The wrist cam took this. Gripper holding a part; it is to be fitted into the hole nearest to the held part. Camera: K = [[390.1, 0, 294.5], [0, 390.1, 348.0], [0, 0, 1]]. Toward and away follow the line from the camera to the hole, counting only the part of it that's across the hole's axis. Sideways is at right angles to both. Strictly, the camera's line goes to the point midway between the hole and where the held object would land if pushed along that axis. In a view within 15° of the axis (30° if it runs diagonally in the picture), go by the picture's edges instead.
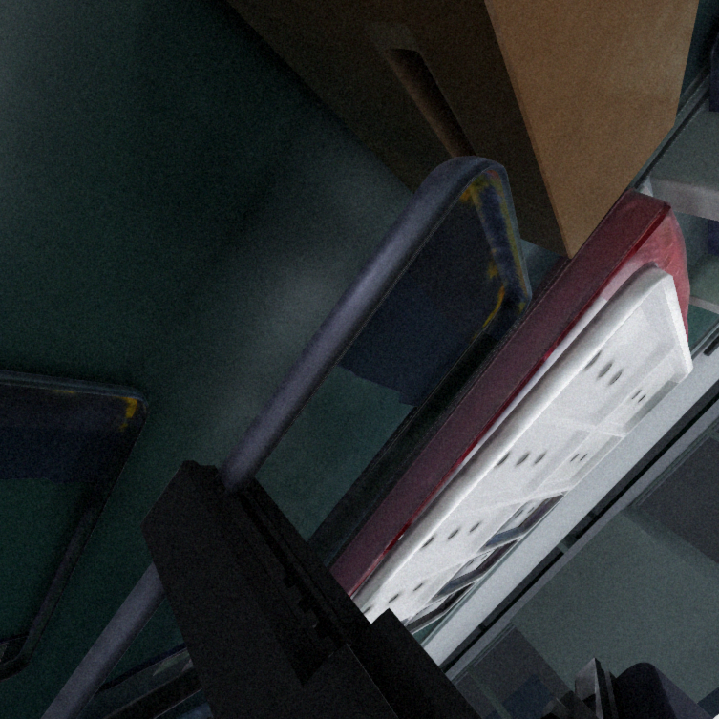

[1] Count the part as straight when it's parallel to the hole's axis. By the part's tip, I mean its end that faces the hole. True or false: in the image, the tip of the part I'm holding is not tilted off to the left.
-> True
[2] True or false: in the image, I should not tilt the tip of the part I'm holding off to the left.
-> False
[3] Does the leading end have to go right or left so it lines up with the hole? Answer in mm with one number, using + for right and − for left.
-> -18.5
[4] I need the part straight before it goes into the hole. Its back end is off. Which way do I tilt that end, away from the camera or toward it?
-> Away from the camera.
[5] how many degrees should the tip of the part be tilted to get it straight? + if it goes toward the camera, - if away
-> +7°
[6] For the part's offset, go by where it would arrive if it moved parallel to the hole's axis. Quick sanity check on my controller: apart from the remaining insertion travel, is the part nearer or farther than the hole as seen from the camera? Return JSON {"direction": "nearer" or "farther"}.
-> {"direction": "nearer"}
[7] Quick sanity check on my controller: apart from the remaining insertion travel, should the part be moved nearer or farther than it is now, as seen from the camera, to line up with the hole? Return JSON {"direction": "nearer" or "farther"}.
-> {"direction": "farther"}
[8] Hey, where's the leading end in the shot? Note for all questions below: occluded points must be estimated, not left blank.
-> (508, 241)
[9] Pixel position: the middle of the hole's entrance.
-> (466, 161)
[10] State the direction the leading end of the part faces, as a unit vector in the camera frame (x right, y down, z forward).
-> [0.57, -0.81, -0.17]
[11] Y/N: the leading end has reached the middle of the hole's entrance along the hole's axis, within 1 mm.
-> No
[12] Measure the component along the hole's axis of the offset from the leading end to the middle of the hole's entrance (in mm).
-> 11.8
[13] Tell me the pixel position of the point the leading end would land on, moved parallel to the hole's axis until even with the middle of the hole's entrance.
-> (542, 193)
